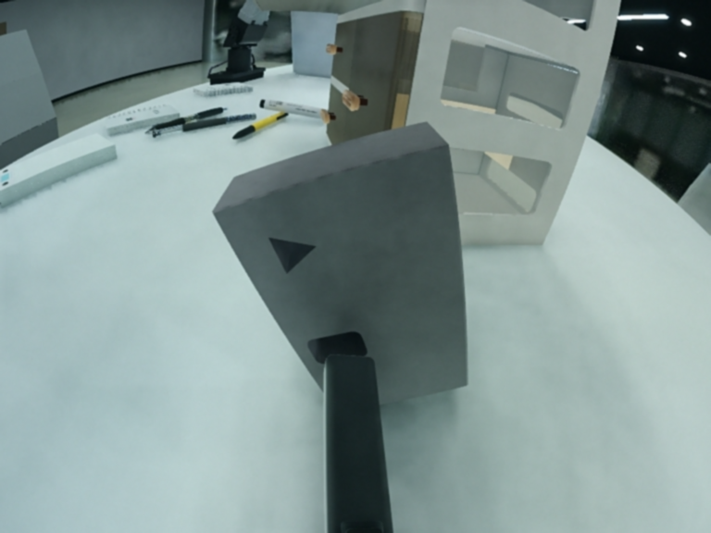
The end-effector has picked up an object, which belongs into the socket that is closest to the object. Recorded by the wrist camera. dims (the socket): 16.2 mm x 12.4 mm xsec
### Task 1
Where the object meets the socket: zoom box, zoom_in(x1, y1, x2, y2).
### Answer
zoom_in(240, 273, 500, 533)
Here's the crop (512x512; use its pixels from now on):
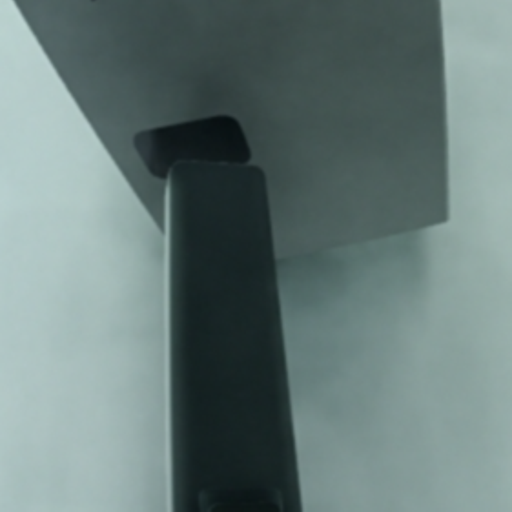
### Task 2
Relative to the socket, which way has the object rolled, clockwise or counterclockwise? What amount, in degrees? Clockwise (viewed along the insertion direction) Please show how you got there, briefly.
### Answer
Across its leading end, its midline runs from (167, 174) to (260, 177)
Matched to the socket, that would run from (169, 184) to (259, 166)
So it's rolled about 23° clockwise
Answer: 23° clockwise
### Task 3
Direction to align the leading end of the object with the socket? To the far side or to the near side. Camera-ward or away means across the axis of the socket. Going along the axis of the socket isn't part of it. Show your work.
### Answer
Leading end at (214, 176), socket at (192, 149)
Gap along the axis ≈ 6.6 mm
Pushed straight in, it lands at (212, 139)
Its miss has a component of 9.0 px to the near side
Scale that way ≈ 4.21 px/mm
Offset = 9.0 / 4.21 = 2.1 mm
Answer: far side
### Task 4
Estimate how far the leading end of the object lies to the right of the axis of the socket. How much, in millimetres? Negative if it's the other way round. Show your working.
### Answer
Leading end at (214, 176), socket at (192, 149)
Gap along the axis ≈ 6.6 mm
Pushed straight in, it lands at (212, 139)
Its miss has a component of 20.3 px right
Scale that way ≈ 6.84 px/mm
Offset = 20.3 / 6.84 = 3.0 mm
Answer: 3.0
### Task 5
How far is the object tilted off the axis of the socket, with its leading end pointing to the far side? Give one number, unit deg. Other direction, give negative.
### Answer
1
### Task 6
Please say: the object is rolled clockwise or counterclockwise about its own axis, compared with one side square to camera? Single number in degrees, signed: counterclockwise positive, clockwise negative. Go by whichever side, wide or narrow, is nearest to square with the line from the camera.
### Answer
-8
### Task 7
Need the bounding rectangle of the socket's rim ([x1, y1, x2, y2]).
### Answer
[126, 112, 255, 181]
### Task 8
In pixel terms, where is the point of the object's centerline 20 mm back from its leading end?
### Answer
(220, 305)
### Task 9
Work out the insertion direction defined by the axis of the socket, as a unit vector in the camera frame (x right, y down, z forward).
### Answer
[-0.04, -0.62, 0.79]
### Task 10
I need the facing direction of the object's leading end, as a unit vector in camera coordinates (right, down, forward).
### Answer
[-0.05, -0.60, 0.80]
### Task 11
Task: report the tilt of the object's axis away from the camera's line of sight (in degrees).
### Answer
53
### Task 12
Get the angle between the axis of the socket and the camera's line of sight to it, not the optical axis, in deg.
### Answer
52
